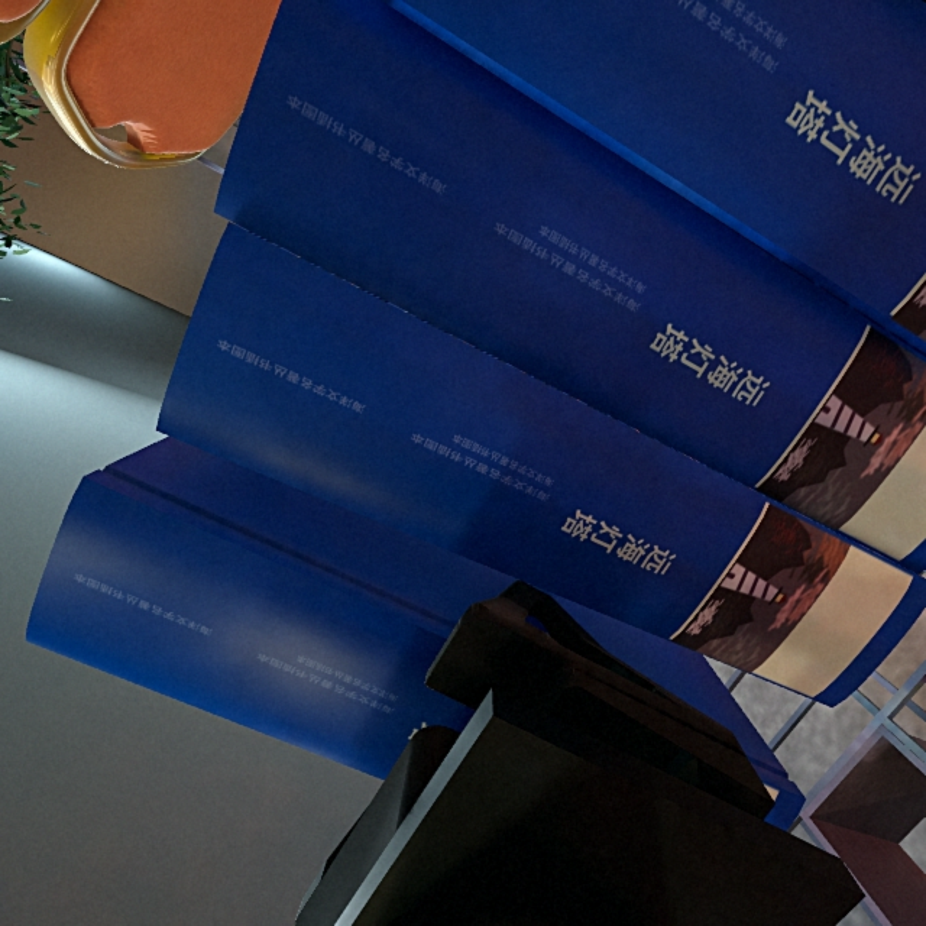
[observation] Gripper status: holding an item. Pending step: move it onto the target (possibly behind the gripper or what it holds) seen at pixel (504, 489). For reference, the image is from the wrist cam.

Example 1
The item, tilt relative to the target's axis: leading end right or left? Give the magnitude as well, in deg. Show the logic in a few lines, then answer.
Leading end at (475, 533)
30 mm back along its center line: (441, 592)
If it were straight, that would be at (442, 593)
The difference has a component of 1.9 px left
At about 2.43 px/mm, that's 1.9 / 2.43 = 0.8 mm
Its back end leans asin(0.8 / 30) = 2° that way, so its leading end points right
So: 2 degrees right

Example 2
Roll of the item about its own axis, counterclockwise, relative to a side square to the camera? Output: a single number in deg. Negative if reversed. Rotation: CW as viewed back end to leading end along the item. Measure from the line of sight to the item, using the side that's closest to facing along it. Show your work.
Across its leading end, its midline runs from (223, 410) to (691, 638)
Square to the camera, that would run from (258, 401) to (715, 678)
So it's rolled about 15° clockwise
So: -15

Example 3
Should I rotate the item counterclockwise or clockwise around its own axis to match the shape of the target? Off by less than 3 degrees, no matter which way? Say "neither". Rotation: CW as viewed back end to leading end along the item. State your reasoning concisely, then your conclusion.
Across its leading end, its midline runs from (223, 410) to (691, 638)
Matched to the target, that would run from (214, 415) to (682, 627)
So it's rolled about 4° counterclockwise
So: Clockwise
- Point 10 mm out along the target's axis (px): (492, 510)
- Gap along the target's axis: 18.4 mm
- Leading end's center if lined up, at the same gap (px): (483, 526)
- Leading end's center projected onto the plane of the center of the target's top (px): (497, 495)
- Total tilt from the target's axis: 2 degrees
